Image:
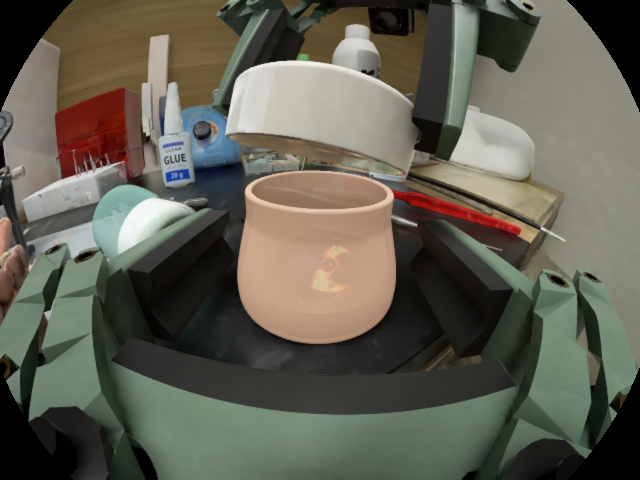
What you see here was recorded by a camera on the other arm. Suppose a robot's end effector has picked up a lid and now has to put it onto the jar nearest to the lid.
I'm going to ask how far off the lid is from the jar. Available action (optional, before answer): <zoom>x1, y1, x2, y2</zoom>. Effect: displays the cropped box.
<zoom>150, 30, 490, 370</zoom>
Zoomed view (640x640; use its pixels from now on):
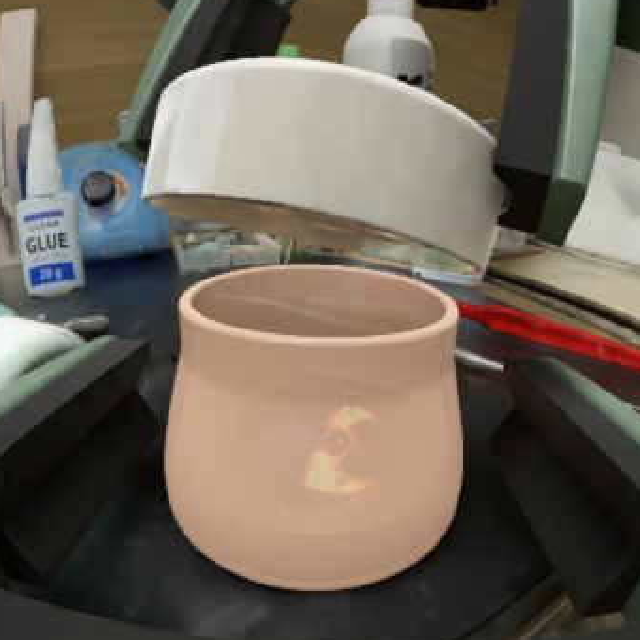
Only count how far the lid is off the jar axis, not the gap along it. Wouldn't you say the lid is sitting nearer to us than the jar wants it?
Yes
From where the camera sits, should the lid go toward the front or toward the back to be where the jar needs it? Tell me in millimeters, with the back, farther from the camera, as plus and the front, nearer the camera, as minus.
+2.6 mm
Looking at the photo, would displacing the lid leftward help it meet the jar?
No
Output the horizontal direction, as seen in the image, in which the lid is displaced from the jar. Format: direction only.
left
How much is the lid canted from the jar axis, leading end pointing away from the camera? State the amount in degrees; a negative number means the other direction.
-12
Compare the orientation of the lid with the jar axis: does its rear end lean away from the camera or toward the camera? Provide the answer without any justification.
Away
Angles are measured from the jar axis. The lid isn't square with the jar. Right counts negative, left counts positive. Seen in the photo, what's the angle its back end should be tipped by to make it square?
10°
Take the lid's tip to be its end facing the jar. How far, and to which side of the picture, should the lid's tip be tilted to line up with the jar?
10° to the right
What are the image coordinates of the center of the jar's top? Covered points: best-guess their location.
[319, 291]
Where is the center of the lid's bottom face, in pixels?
[312, 234]
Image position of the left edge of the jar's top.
[182, 290]
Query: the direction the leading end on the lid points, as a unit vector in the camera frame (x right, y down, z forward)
[-0.21, 0.94, 0.26]
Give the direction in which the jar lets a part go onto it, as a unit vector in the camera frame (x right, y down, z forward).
[-0.03, 0.88, 0.47]
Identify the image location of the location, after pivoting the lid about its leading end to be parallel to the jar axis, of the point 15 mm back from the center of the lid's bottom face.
[314, 145]
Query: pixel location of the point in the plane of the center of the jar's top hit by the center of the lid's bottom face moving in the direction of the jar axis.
[310, 295]
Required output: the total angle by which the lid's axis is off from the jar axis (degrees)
16°
